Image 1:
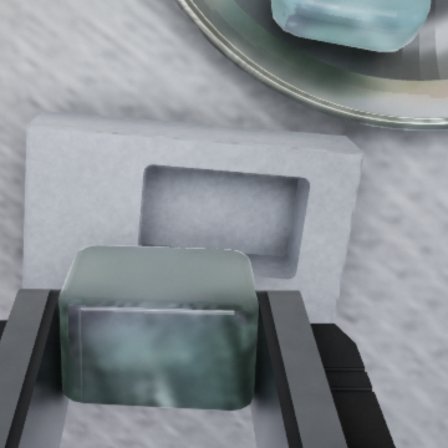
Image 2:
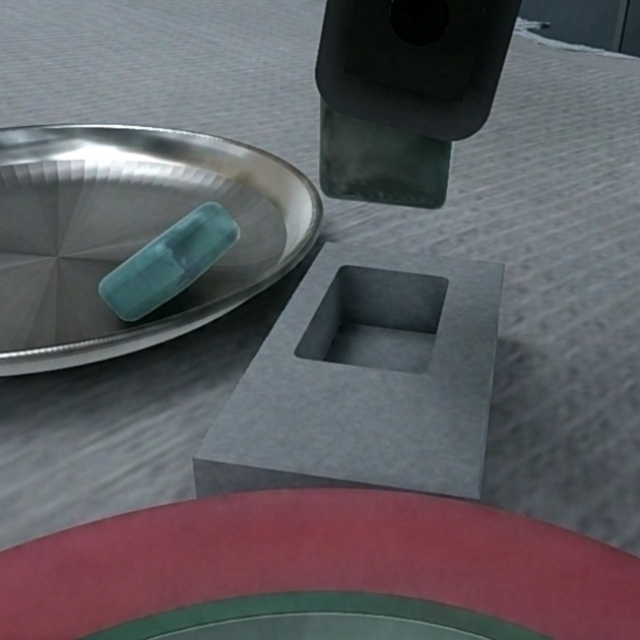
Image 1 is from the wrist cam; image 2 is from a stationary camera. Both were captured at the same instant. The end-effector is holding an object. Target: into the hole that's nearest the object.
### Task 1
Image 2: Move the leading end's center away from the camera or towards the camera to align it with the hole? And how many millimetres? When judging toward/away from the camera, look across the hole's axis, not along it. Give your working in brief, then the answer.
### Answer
Image 2: leading end at (392, 175), hole at (378, 313)
Image 1: leading end at (161, 290), hole at (220, 222)
Let g be the gap along the axis, d the offset away from image 2's camera, and s the offset to the right in image 2
s ≈ 1.4 mm
In image 2 it looks 22.3 mm out along the axis: 0.85 g + 0.52 d = 22.3
In image 1 it looks -12.5 mm across the axis (right is positive): 1.0 d - 0.08 s = -12.5
Solving: g = 33.8 mm, d = -12.4 mm
So: away, 12.4 mm
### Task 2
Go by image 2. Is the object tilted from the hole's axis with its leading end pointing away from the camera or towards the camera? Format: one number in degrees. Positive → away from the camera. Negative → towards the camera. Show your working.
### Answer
If it were straight, the object would be seen about 69° from end-on
It's seen about 69° from end-on
Its back end leans 69 - 69 = 0°
So: 0
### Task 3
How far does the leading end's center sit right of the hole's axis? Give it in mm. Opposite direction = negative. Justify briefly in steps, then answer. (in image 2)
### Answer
Leading end at (392, 175), hole at (378, 313)
Gap along the axis ≈ 33.7 mm
Pushed straight in, it lands at (385, 349)
Its miss has a component of 7.5 px right
Scale that way ≈ 5.29 px/mm
Offset = 7.5 / 5.29 = 1.4 mm
So: +1.4
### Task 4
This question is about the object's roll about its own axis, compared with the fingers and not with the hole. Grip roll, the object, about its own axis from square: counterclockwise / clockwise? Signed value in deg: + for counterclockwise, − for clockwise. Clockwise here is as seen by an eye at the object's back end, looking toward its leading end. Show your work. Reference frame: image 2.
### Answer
Across its leading end, its midline runs from (336, 168) to (449, 181)
Square in the fingers, that would run from (336, 169) to (449, 180)
So it's rolled about 1° clockwise
So: -1
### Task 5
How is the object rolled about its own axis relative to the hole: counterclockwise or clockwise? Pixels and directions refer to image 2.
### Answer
counterclockwise
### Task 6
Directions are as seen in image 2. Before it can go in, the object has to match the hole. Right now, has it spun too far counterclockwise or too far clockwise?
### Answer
counterclockwise
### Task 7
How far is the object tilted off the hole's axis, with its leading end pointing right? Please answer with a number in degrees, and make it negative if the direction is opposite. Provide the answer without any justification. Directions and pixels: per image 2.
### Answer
-1
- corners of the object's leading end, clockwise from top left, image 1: (83, 241), (243, 247), (238, 338), (85, 332)
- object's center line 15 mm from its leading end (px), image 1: (158, 328)
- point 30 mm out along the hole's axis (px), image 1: (228, 272)
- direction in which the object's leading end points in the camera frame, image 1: [0.10, -0.32, 0.94]
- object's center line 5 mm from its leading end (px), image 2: (394, 145)
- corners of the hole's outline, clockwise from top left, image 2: (341, 264), (450, 277), (426, 375), (290, 357)
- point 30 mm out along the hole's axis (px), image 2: (384, 169)
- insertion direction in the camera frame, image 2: [-0.08, 0.88, 0.47]
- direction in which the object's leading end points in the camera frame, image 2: [-0.09, 0.88, 0.47]
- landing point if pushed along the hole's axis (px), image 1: (166, 232)
